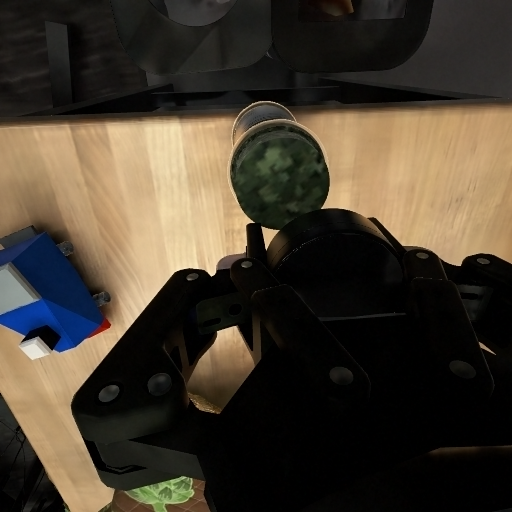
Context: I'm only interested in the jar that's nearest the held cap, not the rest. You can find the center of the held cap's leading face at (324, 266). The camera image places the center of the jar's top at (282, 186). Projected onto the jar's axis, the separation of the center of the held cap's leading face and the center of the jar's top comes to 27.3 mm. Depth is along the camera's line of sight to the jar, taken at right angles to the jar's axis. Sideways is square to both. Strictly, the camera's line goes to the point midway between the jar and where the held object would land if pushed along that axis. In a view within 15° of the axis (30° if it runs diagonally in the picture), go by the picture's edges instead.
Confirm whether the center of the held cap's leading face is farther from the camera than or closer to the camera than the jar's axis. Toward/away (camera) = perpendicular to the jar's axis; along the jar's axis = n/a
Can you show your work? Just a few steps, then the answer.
Leading end at (324, 266), jar at (282, 186)
Gap along the axis ≈ 27.3 mm
Pushed straight on, it lands at (312, 236)
Its miss has a component of 56.9 px farther from the camera
Scale that way ≈ 2.02 px/mm
Offset = 56.9 / 2.02 = 28.2 mm
=> farther
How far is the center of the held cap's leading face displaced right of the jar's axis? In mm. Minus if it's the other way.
4.1
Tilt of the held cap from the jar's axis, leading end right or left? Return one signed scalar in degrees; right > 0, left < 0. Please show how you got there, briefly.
Leading end at (324, 266)
10 mm back along its center line: (330, 279)
If it were straight, that would be at (330, 279)
The difference has a component of 0.1 px left
At about 2.69 px/mm, that's 0.1 / 2.69 = 0.0 mm
Its tail end leans asin(0.0 / 10) = 0° that way
=> 0
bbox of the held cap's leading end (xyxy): [262, 207, 386, 314]
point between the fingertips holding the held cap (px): (309, 235)
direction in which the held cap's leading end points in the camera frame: [-0.04, -0.49, 0.87]
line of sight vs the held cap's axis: 33 degrees
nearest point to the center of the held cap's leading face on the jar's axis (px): (290, 210)
